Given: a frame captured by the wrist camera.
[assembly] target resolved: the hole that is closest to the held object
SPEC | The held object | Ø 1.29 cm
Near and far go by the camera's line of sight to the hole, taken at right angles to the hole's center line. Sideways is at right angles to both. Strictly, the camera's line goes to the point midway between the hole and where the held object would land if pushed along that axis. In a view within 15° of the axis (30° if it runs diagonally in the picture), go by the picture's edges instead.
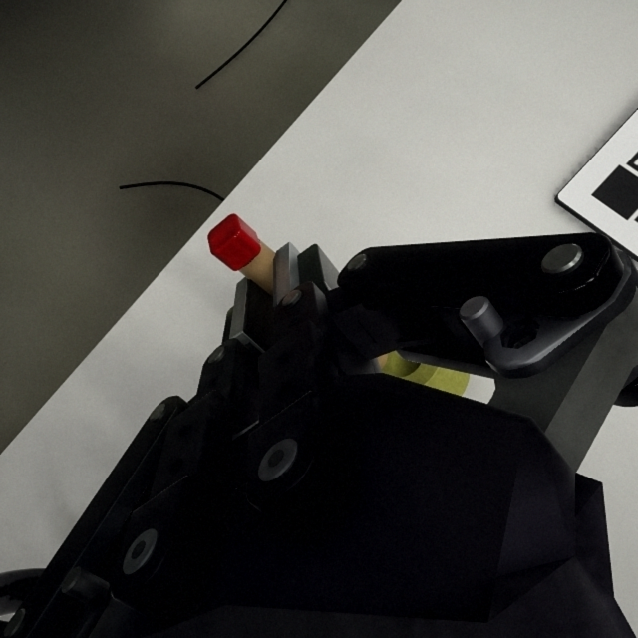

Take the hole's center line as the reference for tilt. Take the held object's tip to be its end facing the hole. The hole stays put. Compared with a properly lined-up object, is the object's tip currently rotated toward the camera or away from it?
The tip is rotated 11° away from the camera.
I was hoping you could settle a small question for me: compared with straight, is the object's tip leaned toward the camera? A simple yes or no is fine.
No
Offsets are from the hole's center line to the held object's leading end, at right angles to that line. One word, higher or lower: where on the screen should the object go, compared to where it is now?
higher
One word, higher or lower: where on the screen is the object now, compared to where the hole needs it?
lower
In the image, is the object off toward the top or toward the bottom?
Bottom
